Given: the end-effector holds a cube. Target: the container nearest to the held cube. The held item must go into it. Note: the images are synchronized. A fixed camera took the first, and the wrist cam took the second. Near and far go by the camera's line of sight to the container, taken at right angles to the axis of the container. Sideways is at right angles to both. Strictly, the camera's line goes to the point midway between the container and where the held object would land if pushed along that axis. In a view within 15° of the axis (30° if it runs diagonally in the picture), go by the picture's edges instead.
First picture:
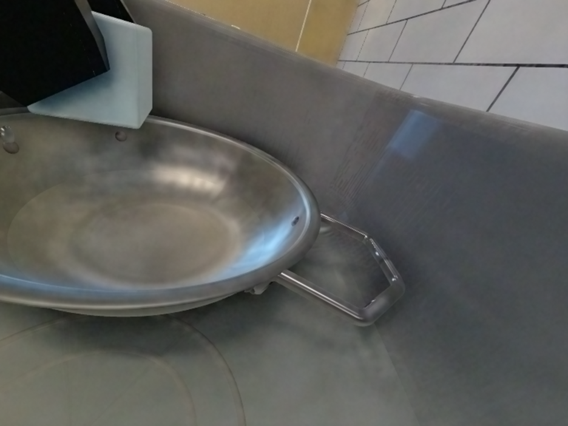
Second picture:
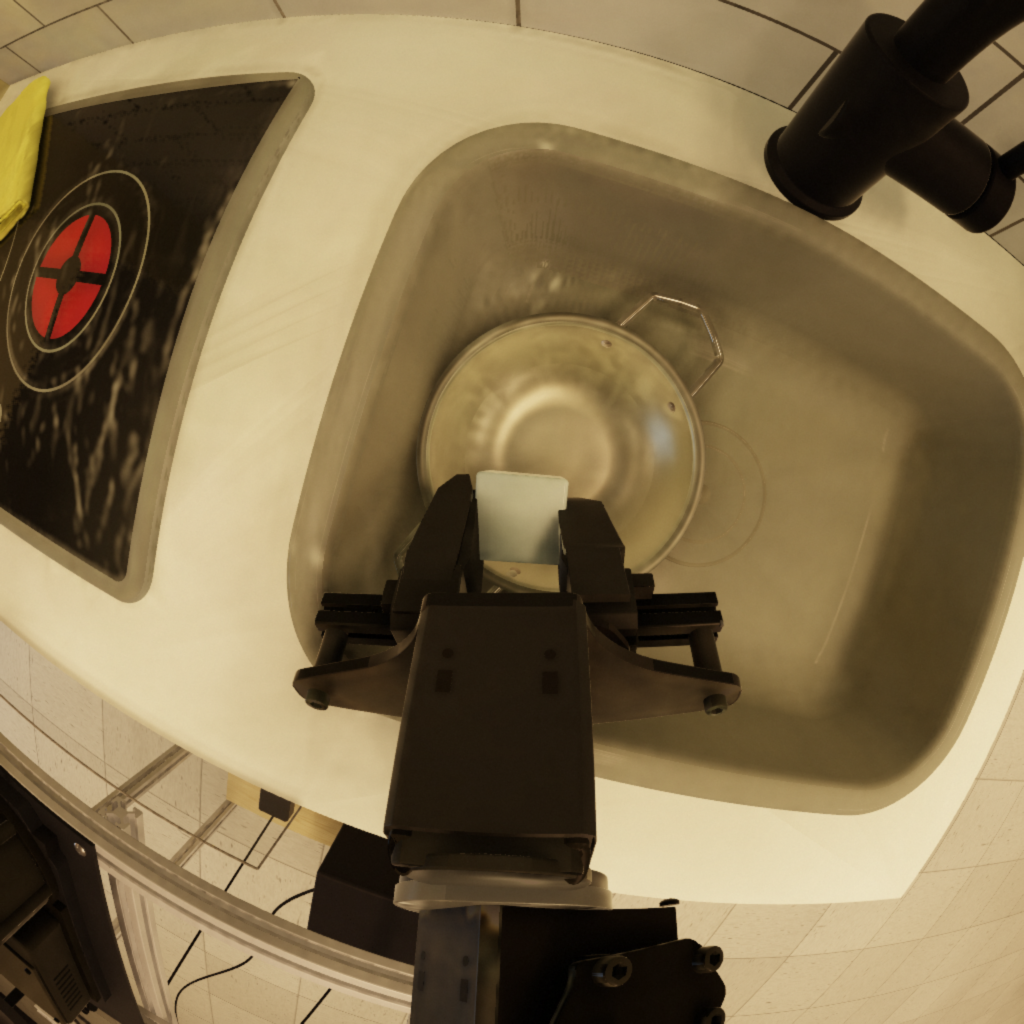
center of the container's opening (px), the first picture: [167, 164]
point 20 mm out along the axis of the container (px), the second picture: [566, 451]
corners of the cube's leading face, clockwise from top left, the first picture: [24, 113], [66, 94], [152, 110], [142, 130]
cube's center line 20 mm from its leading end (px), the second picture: [520, 517]
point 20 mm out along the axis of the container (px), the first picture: [172, 94]
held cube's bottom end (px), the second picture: [523, 509]
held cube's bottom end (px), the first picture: [101, 111]
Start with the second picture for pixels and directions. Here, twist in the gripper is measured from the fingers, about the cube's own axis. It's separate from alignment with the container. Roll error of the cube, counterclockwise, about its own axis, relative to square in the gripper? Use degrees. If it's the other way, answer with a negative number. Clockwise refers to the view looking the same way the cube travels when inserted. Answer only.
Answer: -4.6
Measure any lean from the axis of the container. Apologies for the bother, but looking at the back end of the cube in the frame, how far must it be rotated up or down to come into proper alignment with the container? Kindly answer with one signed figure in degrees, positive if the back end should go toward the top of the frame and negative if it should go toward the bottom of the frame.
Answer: +3.2°
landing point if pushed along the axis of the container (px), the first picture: [103, 138]
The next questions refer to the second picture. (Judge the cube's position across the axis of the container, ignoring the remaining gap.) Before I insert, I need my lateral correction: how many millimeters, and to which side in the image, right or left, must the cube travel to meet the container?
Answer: 12.9 mm, right
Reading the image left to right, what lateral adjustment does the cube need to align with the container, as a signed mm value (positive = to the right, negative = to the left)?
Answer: +12.9 mm
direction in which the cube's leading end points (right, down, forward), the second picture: [0.06, -0.12, 0.99]
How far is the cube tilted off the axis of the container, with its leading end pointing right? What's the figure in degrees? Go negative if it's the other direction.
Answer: 1.5
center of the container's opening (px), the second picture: [562, 454]
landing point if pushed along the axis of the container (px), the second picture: [523, 508]
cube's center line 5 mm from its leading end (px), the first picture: [99, 93]
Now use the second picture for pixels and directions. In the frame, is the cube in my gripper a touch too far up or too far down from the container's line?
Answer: down
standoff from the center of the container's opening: 8.1 mm
